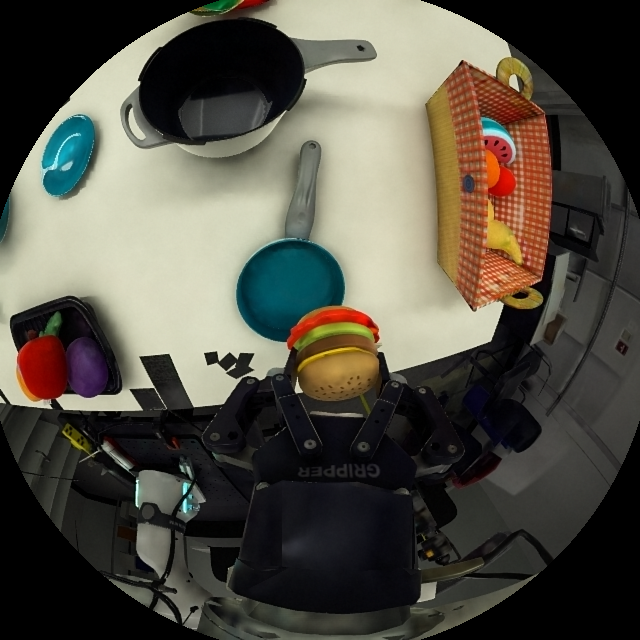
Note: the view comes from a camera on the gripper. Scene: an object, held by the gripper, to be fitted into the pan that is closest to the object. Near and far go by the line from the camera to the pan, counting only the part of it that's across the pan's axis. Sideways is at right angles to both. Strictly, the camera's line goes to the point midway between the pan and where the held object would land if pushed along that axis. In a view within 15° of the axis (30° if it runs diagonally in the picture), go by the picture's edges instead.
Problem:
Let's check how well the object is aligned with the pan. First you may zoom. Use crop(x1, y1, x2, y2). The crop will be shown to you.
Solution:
crop(180, 230, 410, 460)
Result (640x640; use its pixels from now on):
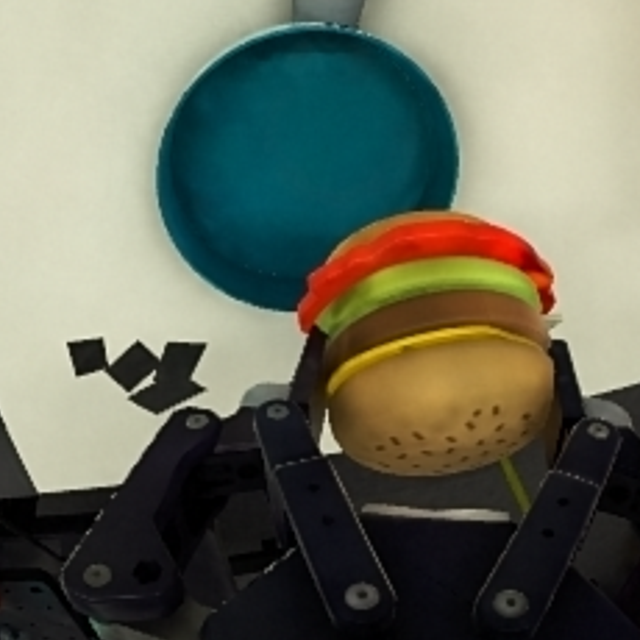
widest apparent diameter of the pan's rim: 297 px
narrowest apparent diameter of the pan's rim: 272 px
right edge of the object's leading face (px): (504, 242)

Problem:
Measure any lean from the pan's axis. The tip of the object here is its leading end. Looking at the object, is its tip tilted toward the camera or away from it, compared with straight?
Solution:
toward

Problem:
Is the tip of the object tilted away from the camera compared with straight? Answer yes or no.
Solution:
no
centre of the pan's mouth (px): (312, 181)
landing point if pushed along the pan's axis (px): (380, 205)

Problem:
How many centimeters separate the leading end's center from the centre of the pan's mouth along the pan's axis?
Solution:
Hard to tell at this size: about 3.90 to 6.40 cm. A closer look would help.
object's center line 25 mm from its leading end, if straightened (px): (440, 309)
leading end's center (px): (415, 266)

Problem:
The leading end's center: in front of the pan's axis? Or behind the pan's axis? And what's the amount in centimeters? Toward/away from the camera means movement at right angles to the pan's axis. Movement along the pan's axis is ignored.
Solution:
2.15 cm behind

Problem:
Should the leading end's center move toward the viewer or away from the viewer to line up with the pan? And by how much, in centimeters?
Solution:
2.15 cm toward
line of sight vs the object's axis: 56.0 degrees
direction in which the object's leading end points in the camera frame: [-0.14, -0.80, 0.59]

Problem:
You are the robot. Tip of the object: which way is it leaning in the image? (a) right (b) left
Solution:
a

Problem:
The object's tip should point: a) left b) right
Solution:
a
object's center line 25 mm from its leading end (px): (428, 334)
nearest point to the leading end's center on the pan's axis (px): (335, 240)
